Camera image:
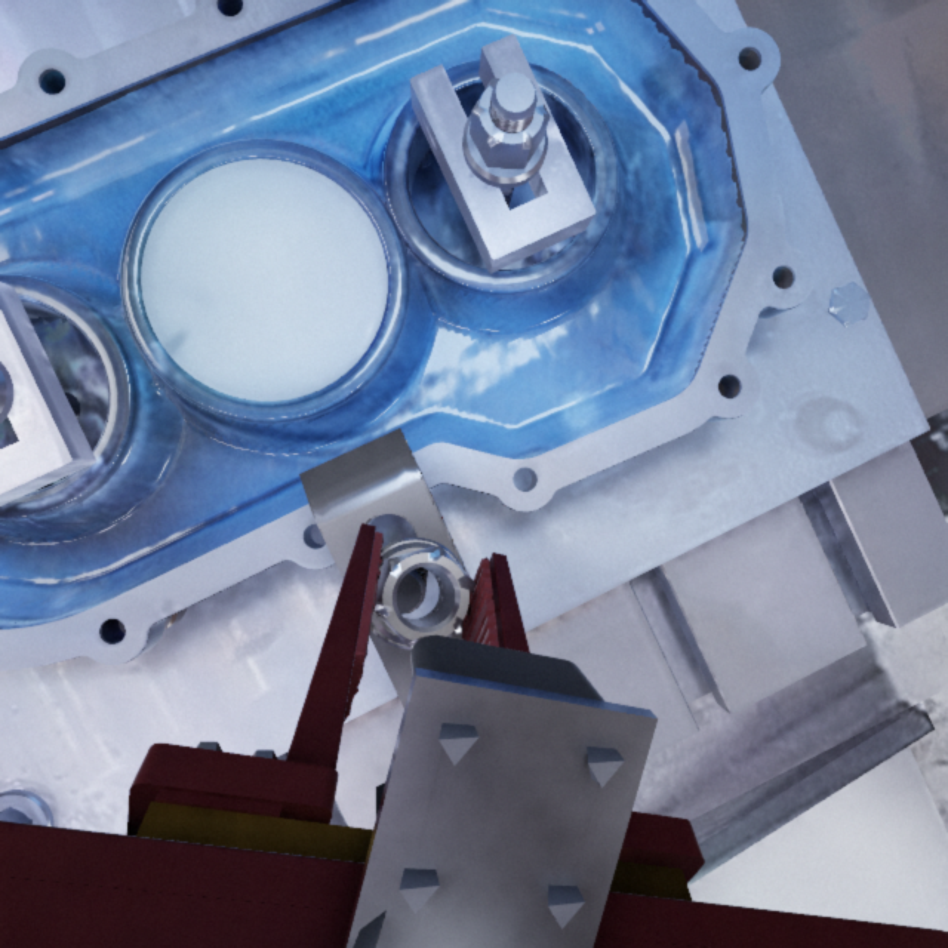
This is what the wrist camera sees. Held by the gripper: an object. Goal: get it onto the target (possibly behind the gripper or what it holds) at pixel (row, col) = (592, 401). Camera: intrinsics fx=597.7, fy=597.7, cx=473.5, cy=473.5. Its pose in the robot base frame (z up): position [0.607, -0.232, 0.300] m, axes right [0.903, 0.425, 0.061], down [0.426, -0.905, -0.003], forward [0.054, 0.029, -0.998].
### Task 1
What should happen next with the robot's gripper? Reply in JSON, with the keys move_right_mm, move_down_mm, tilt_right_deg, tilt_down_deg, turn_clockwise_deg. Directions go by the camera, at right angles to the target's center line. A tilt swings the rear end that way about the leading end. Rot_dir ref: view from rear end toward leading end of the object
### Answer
{"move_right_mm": -4.2, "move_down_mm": 2.2, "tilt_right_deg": -10, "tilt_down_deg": 8, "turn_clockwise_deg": 0}
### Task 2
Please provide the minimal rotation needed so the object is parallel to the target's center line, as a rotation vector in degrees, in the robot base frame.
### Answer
[11, -5, 0]
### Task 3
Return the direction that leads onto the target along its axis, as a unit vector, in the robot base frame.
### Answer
[0.00, 0.00, -1.00]
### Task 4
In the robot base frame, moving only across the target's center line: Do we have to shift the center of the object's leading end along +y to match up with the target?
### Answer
no
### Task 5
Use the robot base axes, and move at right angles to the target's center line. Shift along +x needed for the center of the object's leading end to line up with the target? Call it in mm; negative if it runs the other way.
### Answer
-2.9
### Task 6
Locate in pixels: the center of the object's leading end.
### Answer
[413, 592]
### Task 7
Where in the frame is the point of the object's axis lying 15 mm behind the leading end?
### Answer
[421, 594]
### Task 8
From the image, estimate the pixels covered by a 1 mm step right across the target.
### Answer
3.2
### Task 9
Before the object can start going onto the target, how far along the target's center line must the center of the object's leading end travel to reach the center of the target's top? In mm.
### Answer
Hard to tell when looking along the axis: roughly 0 to 19 mm. A look from the side would settle it.
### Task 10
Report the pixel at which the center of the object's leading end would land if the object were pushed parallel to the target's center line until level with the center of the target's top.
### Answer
[415, 585]
